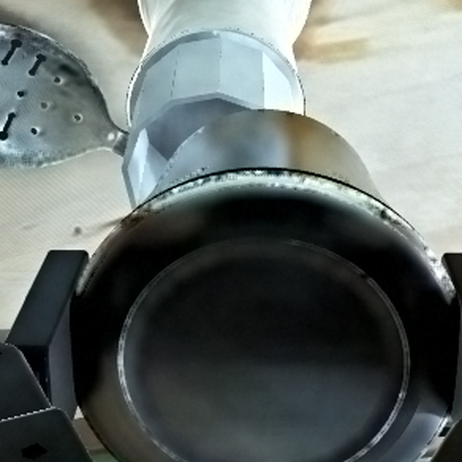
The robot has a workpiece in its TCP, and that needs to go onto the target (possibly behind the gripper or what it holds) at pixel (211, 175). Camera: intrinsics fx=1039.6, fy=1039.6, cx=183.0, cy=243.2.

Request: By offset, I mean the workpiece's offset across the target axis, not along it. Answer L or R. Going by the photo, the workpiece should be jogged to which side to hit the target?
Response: L
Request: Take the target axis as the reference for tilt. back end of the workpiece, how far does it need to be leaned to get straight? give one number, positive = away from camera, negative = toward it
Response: +6.4°
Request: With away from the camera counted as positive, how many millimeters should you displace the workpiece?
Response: 1.8 mm
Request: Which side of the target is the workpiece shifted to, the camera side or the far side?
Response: The camera side, 1.8 mm.
